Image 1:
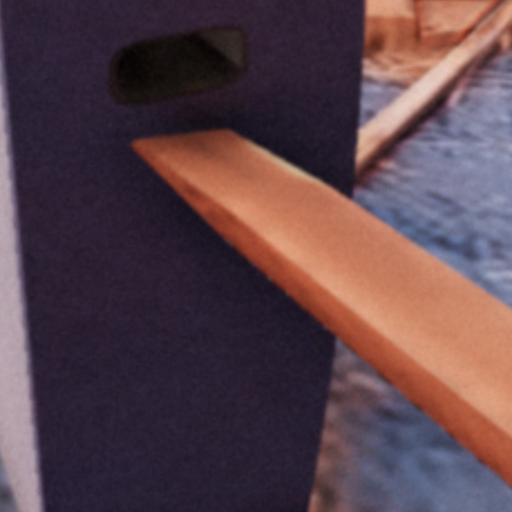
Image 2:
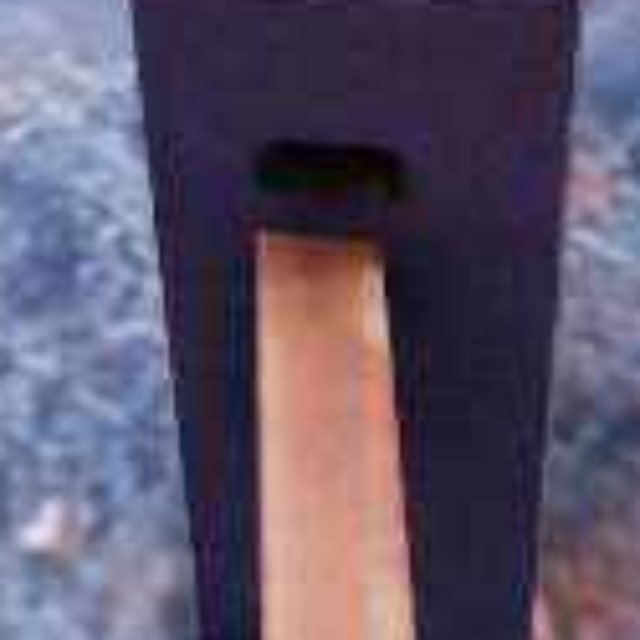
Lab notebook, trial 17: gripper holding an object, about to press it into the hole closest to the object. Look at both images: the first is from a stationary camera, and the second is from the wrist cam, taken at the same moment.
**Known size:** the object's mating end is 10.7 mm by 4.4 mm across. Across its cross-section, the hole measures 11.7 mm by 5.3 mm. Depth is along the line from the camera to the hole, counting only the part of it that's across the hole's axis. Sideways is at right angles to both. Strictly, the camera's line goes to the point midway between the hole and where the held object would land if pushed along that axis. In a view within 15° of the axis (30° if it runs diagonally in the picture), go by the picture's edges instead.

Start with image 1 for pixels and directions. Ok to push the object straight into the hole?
No. Swing the object's tail end 6° left and 8° towards the camera, pivoting on its leading end. Roll it 12° counterclockwise, as seen from its tail end. Shift the object 4.3 mm right and 4.2 mm towards the camera. Then slide it straight in.
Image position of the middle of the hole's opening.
(180, 65)
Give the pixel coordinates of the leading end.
(182, 137)
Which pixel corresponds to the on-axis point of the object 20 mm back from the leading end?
(330, 256)
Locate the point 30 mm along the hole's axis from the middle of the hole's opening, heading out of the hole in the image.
(371, 243)
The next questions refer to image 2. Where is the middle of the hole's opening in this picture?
(328, 170)
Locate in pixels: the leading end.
(318, 240)
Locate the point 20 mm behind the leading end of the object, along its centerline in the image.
(324, 420)
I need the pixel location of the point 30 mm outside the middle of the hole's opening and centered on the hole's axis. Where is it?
(270, 432)
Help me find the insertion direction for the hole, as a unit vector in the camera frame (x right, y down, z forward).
[0.16, -0.72, 0.68]
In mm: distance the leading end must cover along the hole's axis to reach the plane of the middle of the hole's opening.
2.0 mm
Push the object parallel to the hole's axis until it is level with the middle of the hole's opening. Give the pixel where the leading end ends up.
(321, 224)
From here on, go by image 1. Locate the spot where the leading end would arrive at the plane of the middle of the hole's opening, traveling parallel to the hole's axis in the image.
(173, 128)
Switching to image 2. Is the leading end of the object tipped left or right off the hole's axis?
left
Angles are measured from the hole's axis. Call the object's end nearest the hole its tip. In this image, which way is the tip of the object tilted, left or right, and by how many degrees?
Left, 10 degrees
